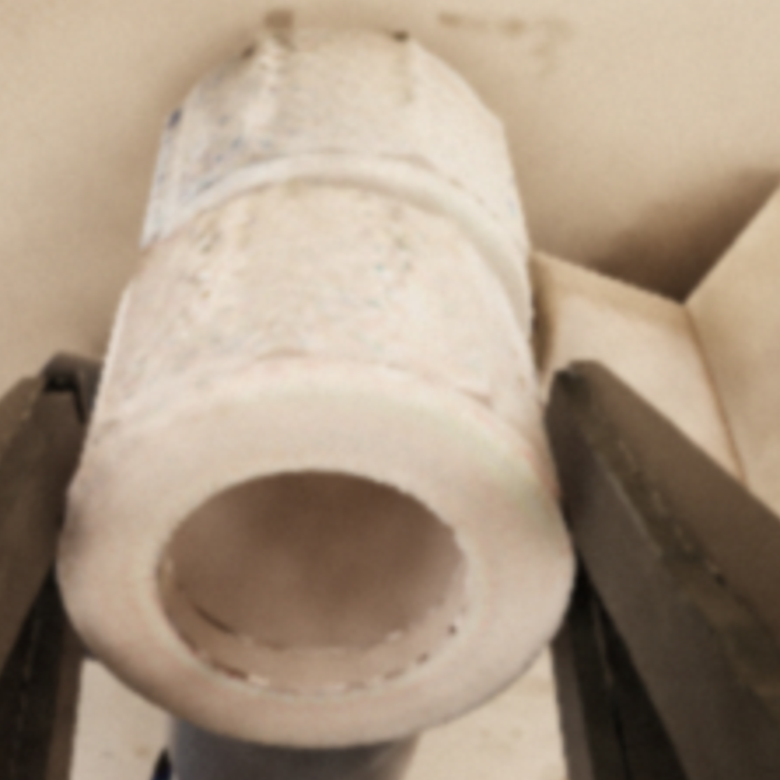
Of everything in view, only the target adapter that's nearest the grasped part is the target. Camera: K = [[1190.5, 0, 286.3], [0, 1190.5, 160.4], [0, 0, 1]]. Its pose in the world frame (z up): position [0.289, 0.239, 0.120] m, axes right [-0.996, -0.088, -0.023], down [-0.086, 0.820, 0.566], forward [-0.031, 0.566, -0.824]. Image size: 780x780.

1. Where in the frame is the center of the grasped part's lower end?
(315, 358)
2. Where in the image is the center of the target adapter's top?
(332, 333)
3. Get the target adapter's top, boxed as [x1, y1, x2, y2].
[136, 172, 531, 466]
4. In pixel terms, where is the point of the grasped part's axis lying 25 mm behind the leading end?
(313, 567)
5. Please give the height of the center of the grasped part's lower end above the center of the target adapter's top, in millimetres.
3.0 mm
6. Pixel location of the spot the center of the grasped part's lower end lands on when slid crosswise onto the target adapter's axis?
(333, 355)
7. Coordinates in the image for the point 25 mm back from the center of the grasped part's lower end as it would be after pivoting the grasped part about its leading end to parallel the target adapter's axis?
(313, 589)
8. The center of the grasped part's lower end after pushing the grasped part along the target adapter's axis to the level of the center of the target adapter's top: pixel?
(315, 336)
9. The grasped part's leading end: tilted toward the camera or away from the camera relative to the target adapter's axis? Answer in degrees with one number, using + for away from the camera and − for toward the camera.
+6
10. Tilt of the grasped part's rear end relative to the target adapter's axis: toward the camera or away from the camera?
Toward
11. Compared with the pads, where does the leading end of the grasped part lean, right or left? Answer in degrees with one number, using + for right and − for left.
+1
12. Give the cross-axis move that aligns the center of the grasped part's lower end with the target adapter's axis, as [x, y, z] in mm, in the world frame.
[-1.6, -0.6, 0.0]
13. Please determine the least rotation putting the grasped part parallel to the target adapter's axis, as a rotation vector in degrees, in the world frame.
[-6, -1, 0]
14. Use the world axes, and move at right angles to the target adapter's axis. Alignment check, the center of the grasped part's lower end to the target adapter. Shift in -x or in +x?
-x
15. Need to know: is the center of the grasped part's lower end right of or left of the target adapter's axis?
Left
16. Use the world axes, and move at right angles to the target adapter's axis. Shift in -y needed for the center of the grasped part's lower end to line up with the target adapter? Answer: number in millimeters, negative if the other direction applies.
+0.6
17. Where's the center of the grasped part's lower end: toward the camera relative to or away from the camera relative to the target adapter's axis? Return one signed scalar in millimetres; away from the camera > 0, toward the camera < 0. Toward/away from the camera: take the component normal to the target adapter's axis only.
+0.4
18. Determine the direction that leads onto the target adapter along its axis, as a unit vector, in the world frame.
[0.00, 0.00, -1.00]
